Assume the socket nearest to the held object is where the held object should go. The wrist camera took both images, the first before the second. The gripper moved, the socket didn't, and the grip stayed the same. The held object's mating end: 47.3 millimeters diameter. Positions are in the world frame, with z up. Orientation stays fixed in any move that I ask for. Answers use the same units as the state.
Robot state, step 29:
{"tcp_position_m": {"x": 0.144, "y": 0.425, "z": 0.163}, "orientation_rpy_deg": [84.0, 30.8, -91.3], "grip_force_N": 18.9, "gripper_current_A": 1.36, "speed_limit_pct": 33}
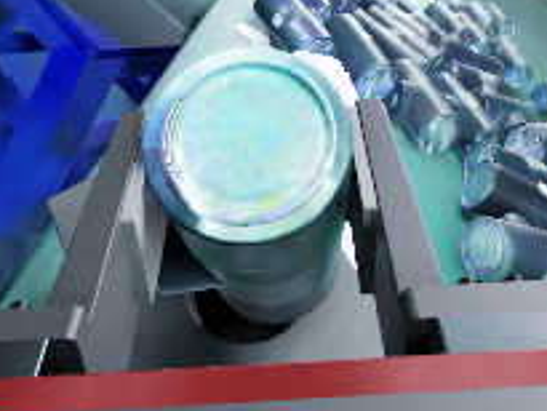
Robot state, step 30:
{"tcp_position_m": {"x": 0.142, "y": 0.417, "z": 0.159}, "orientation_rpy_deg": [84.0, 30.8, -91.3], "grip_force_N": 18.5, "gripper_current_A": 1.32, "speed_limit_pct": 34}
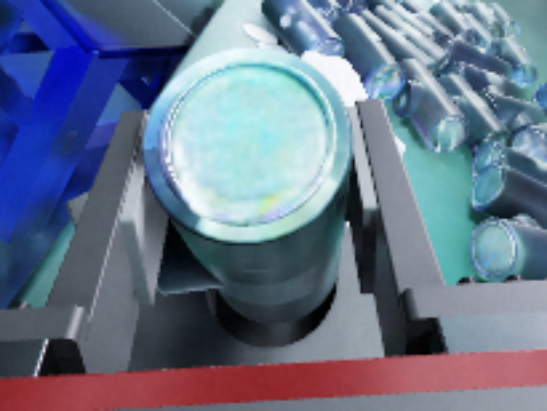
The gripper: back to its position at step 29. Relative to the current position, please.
{"x": 0.002, "y": 0.008, "z": 0.004}
